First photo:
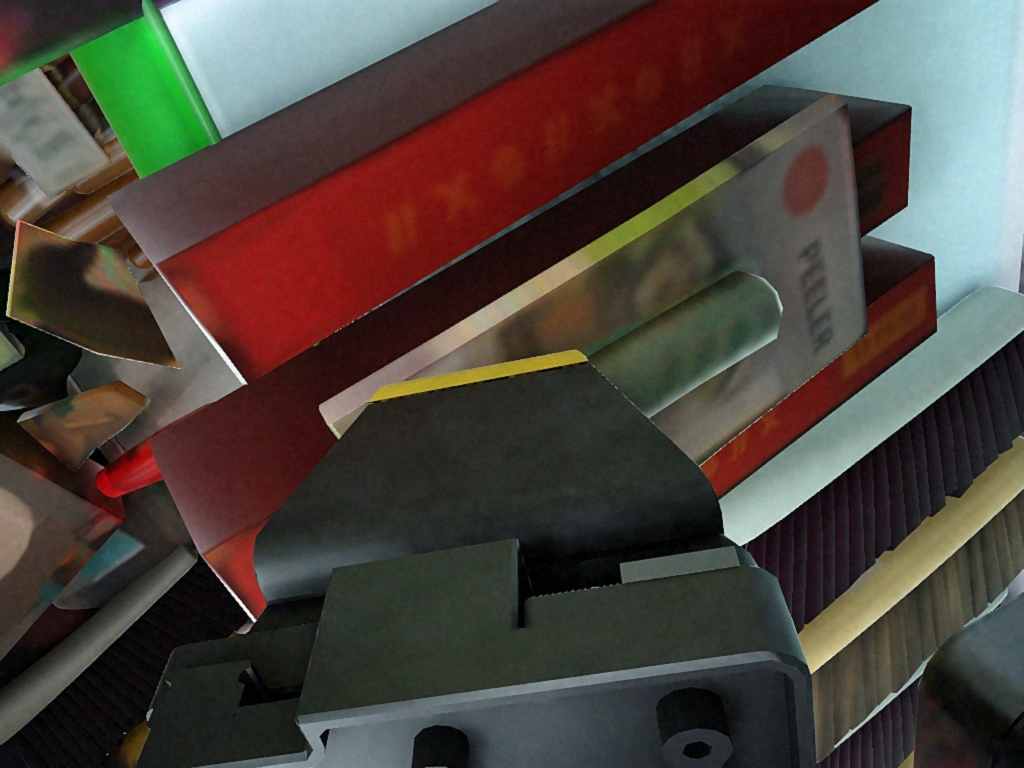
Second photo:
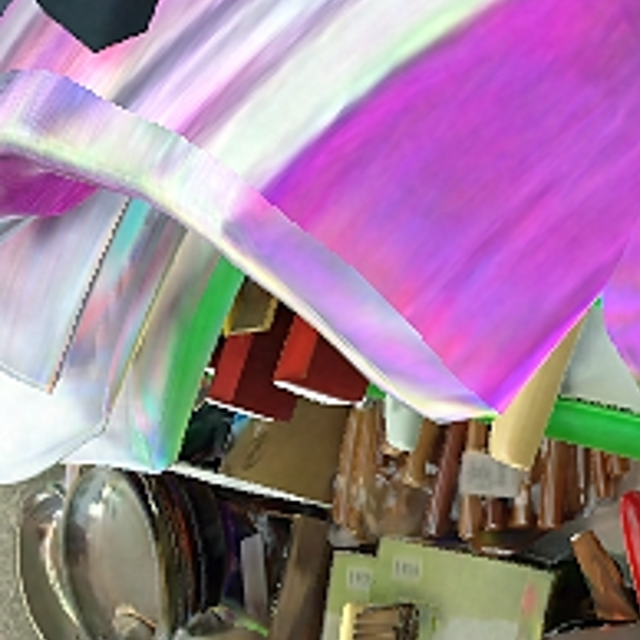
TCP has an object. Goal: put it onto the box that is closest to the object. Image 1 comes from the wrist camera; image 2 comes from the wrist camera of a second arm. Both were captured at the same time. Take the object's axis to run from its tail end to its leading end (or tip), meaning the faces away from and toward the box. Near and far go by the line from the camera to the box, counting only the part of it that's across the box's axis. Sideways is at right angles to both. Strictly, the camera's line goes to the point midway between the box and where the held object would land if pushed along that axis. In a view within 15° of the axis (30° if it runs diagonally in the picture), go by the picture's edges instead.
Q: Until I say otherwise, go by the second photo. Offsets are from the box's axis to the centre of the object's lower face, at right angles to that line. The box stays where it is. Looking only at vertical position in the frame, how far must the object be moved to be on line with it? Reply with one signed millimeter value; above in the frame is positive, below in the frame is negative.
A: +2 mm
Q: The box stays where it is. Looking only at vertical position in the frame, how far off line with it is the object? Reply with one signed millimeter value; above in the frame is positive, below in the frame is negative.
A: -2 mm
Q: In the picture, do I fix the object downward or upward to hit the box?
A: Fix it upward in the picture.
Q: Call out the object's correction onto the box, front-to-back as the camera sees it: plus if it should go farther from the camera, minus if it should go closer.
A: -1 mm
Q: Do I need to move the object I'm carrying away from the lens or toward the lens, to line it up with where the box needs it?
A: I need to move it toward the lens.
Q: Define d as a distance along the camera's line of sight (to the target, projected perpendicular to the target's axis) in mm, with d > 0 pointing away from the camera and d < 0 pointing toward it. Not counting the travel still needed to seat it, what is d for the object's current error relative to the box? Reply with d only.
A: 1
